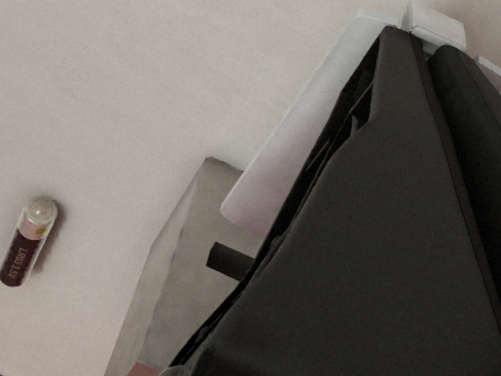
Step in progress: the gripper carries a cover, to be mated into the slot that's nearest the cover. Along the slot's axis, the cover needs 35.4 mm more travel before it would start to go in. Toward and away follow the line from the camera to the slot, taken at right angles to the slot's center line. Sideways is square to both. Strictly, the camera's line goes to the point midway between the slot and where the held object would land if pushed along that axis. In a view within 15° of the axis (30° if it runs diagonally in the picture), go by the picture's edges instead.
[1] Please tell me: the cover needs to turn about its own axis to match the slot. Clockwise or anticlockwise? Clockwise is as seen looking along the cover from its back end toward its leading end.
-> clockwise
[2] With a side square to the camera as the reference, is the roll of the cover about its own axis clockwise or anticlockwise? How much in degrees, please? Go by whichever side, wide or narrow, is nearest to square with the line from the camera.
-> anticlockwise, 24 degrees
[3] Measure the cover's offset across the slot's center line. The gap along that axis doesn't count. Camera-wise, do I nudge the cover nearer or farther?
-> farther
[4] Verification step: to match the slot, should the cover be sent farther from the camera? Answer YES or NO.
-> YES
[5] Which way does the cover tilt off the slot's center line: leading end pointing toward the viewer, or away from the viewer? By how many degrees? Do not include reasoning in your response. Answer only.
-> away, 3 degrees
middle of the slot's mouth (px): (263, 277)
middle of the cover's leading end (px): (272, 238)
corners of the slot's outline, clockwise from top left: (213, 240), (318, 286), (313, 314), (205, 267)
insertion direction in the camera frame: [-0.38, 0.64, 0.67]
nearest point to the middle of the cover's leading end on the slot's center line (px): (328, 201)
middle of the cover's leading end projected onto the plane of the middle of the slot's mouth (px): (209, 314)
